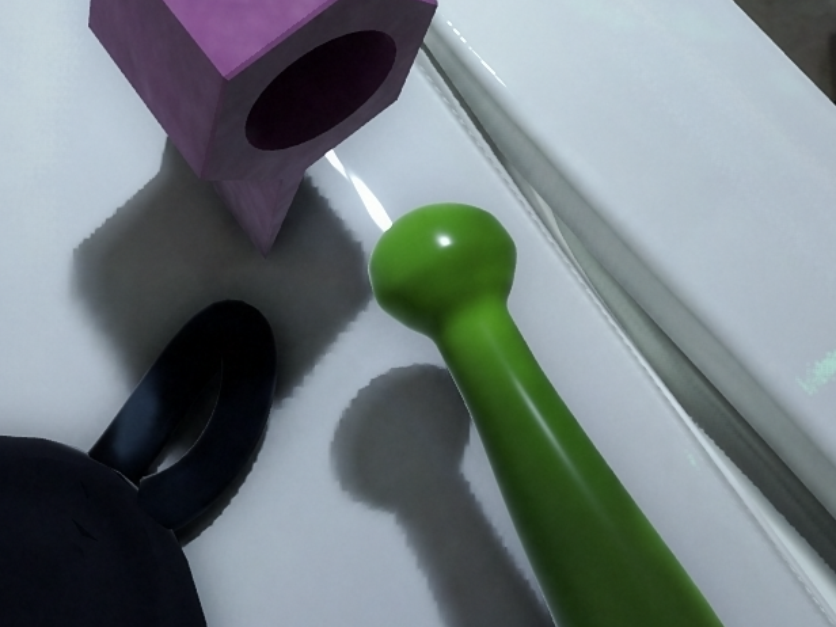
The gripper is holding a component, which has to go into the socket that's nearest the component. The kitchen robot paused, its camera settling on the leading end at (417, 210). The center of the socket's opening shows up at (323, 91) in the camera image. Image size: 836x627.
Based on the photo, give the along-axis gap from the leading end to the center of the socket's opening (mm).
16.7 mm
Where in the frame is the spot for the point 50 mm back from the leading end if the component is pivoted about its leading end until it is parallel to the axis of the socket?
(681, 525)
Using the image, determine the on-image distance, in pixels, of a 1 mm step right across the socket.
7.6
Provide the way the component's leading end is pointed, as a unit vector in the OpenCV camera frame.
[-0.38, -0.82, 0.43]
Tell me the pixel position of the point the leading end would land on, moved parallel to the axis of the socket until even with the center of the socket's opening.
(345, 124)
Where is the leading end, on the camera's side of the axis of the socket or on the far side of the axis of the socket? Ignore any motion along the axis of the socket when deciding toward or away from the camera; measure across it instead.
far side
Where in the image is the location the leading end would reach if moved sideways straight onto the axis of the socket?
(400, 183)
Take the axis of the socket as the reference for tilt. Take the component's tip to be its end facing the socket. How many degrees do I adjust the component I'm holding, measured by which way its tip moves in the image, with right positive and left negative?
-14.3°
